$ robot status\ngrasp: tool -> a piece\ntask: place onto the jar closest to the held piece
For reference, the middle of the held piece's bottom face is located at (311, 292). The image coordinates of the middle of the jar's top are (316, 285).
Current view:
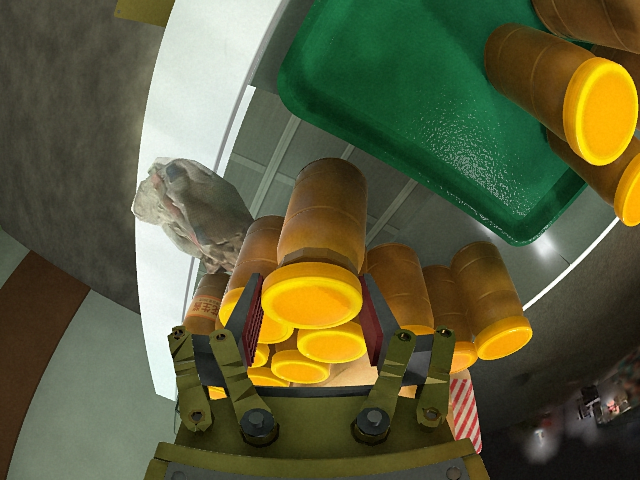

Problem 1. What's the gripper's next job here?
Tilt the piece's back end 5 degrees left and 6 degrees to the near side, pivoting on its leading end. Move the piece 2.2 mm right and 2.0 mm to the far side. Then push it straight on.

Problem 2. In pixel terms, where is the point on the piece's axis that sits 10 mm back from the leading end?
(311, 307)

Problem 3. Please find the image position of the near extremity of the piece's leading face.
(315, 261)

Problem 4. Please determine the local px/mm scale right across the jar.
1.6

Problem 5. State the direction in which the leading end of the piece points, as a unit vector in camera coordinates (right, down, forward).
[-0.02, -0.73, 0.69]

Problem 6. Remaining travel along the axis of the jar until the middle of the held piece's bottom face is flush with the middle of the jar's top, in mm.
7.6 mm

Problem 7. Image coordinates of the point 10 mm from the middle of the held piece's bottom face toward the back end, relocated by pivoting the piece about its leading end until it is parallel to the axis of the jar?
(310, 306)

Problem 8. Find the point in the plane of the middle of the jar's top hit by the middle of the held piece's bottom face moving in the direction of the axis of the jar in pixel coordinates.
(312, 283)

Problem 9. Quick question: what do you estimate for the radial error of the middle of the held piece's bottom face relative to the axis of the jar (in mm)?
3.0 mm
